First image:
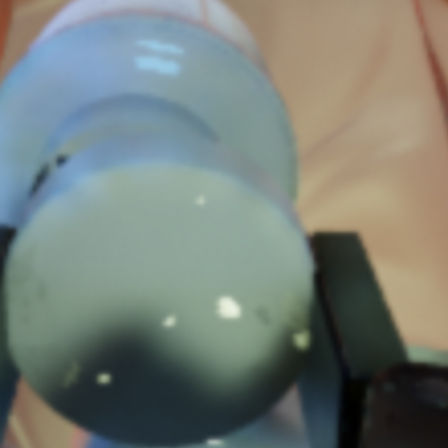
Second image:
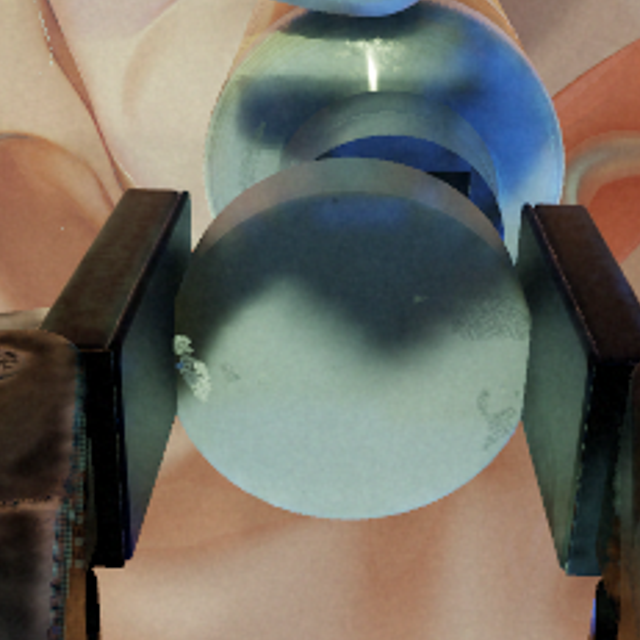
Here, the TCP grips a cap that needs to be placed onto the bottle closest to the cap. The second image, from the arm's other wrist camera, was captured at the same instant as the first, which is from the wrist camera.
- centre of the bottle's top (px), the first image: (129, 222)
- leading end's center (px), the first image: (159, 274)
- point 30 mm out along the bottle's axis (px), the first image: (118, 301)
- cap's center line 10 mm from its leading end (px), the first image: (158, 308)
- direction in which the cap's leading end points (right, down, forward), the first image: [0.07, -0.35, 0.93]
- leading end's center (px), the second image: (351, 319)
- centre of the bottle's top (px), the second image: (388, 243)
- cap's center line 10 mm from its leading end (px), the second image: (351, 362)
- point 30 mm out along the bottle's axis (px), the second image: (396, 368)
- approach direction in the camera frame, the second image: [-0.03, -0.40, 0.92]
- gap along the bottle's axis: 20.3 mm
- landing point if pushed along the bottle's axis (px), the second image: (352, 241)
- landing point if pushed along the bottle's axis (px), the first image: (161, 224)
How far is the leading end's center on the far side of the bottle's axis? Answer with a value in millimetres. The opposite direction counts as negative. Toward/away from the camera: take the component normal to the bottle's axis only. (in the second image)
-0.5
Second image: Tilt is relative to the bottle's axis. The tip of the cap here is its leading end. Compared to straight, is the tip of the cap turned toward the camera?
No
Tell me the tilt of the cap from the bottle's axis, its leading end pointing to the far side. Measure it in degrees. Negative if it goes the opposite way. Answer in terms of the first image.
-3
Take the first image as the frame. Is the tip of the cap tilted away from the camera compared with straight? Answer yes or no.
no
